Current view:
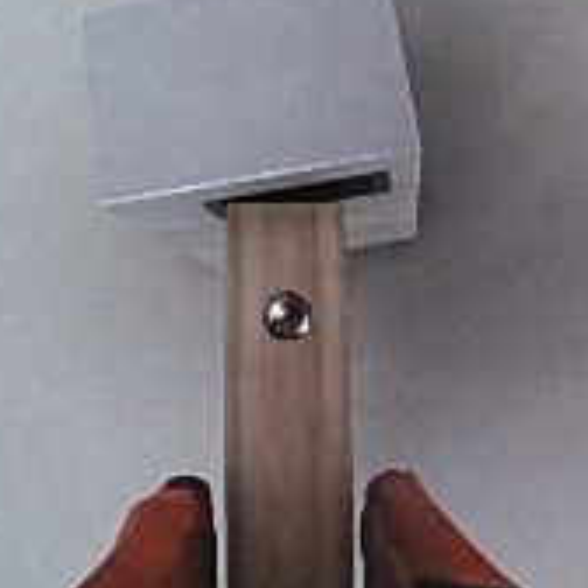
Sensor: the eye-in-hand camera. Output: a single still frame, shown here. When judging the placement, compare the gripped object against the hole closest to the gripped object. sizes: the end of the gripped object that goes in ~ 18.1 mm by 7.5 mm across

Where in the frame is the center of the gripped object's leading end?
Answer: (284, 210)

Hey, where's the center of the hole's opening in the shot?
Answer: (299, 196)

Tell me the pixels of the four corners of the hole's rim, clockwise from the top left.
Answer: (217, 201), (372, 174), (375, 192), (234, 216)

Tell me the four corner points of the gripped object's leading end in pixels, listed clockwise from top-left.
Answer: (226, 201), (343, 201), (338, 218), (227, 218)

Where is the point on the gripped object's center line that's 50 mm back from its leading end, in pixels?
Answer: (289, 534)

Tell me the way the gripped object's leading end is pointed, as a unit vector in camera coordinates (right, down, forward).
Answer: [-0.01, -0.93, 0.36]

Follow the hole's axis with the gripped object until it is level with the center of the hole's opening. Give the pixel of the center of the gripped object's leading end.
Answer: (282, 199)

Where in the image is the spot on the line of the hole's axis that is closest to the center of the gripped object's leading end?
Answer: (301, 207)

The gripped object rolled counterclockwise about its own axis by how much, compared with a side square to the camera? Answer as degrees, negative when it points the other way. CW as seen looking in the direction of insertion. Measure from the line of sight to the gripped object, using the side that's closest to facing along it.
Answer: -3

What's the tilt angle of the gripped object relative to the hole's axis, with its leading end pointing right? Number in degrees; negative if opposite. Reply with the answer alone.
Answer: 7

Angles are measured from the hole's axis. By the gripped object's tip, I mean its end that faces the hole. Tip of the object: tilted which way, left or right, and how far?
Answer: 7° to the right

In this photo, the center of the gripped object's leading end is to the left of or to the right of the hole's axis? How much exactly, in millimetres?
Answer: left, 2.7 mm

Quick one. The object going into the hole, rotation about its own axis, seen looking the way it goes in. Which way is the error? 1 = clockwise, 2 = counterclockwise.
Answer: 1

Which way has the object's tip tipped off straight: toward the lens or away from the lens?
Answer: Away from the lens, by 9°.

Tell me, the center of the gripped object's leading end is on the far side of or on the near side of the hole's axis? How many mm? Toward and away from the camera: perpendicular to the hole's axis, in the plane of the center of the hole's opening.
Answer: Hard to tell from this view: probably between 8.0 mm to the near side and 3.0 mm to the far side. A closer look or another angle would help.
